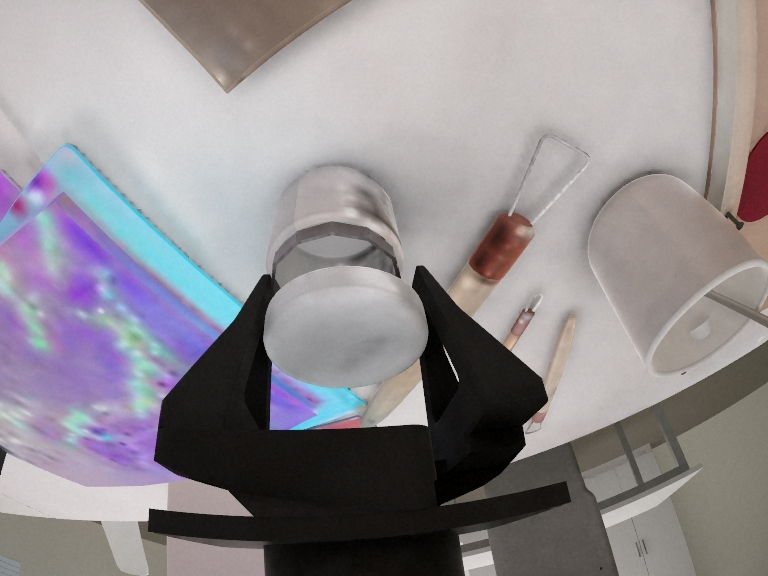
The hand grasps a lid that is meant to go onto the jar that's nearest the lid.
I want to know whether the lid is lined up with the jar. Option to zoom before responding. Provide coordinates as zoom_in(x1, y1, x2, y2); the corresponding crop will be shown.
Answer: zoom_in(240, 160, 490, 410)
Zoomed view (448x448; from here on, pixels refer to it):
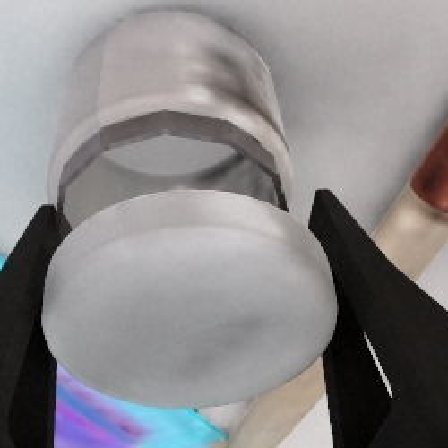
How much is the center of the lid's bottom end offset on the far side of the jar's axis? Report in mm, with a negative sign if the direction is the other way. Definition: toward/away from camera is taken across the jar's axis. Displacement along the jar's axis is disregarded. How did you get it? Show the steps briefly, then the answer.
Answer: Leading end at (188, 295), jar at (171, 226)
Gap along the axis ≈ 19.1 mm
Pushed straight on, it lands at (185, 232)
Its miss has a component of 7.1 px away from the camera
Scale that way ≈ 3.13 px/mm
Offset = 7.1 / 3.13 = 2.3 mm
Answer: 2.3
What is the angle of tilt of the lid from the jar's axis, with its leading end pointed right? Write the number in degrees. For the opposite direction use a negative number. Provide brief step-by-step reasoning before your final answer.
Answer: Leading end at (188, 295)
10 mm back along its center line: (190, 333)
If it were straight, that would be at (190, 333)
The difference has a component of 0.1 px right
At about 4.93 px/mm, that's 0.1 / 4.93 = 0.0 mm
Its rear end leans asin(0.0 / 10) = 0° that way
Answer: 0
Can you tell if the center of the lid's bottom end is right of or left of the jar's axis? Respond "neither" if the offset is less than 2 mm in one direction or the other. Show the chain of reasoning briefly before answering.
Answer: Leading end at (188, 295), jar at (171, 226)
Gap along the axis ≈ 19.1 mm
Pushed straight on, it lands at (185, 232)
Its miss has a component of 13.5 px right
Scale that way ≈ 4.36 px/mm
Offset = 13.5 / 4.36 = 3.1 mm
Answer: Right
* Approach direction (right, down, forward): [-0.11, -0.70, 0.71]
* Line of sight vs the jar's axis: 44°
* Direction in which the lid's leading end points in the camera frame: [-0.11, -0.71, 0.69]
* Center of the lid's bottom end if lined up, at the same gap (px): (173, 289)
